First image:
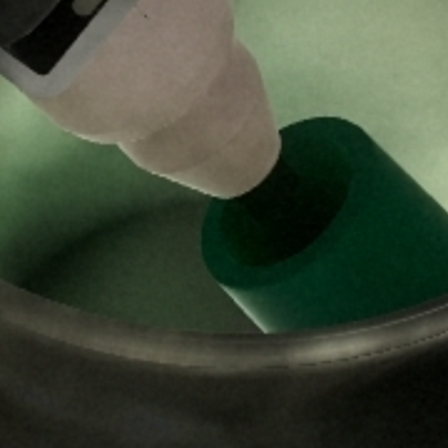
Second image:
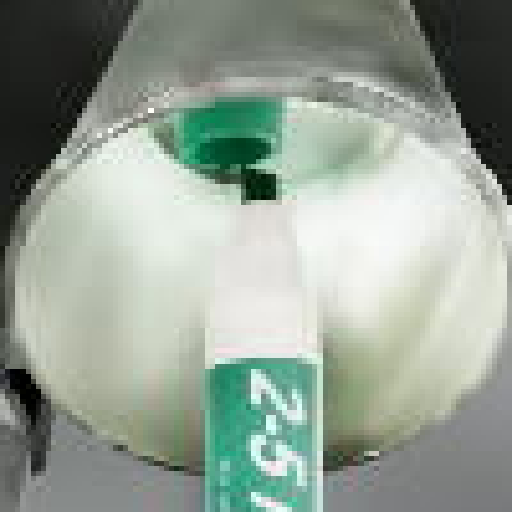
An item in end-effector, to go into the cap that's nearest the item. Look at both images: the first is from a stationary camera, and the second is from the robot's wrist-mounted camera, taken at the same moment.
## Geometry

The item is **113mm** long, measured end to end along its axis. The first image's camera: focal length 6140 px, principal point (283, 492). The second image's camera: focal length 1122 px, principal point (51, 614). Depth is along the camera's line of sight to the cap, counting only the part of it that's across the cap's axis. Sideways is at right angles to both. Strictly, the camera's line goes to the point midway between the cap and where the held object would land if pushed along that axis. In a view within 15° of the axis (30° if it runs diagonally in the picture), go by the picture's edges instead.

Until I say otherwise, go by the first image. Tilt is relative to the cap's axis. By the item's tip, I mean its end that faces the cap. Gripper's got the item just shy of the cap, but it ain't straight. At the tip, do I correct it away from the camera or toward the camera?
Toward

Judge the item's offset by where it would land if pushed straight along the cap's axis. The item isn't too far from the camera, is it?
No, it isn't.
